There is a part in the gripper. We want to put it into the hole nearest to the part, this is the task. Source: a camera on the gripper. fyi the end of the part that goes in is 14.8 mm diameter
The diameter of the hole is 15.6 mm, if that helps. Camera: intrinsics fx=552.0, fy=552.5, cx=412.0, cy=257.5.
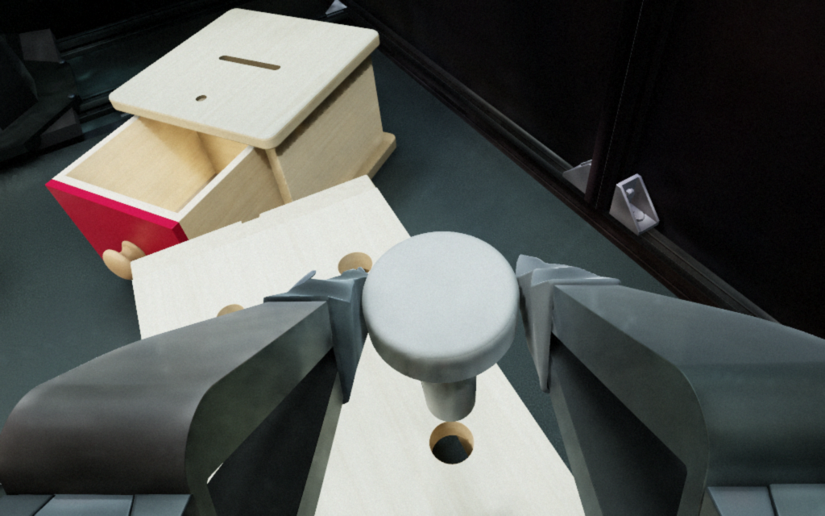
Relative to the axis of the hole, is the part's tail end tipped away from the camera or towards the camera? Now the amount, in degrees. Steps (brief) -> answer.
If it were straight, the part would be seen about 27° from end-on
It's seen about 24° from end-on
Its tail end leans 27 - 24 = 3° towards the camera, so its bottom points away from the camera
=> 3° towards
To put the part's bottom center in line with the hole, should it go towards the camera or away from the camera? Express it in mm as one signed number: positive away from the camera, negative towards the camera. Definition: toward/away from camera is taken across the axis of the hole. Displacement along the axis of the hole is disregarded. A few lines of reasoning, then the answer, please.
Bottom at (450, 398), hole at (451, 442)
Gap along the axis ≈ 42.1 mm
Pushed straight in, it lands at (454, 455)
Its miss has a component of 13.8 px towards the camera
Scale that way ≈ 2.81 px/mm
Offset = 13.8 / 2.81 = 4.9 mm
=> +4.9
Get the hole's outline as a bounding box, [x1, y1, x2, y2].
[429, 421, 473, 464]
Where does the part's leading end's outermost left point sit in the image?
(425, 400)
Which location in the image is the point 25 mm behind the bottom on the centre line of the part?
(446, 356)
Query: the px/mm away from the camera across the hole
2.8
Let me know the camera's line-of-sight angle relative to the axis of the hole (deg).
23
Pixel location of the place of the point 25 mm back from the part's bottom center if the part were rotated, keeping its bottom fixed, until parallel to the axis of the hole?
(447, 352)
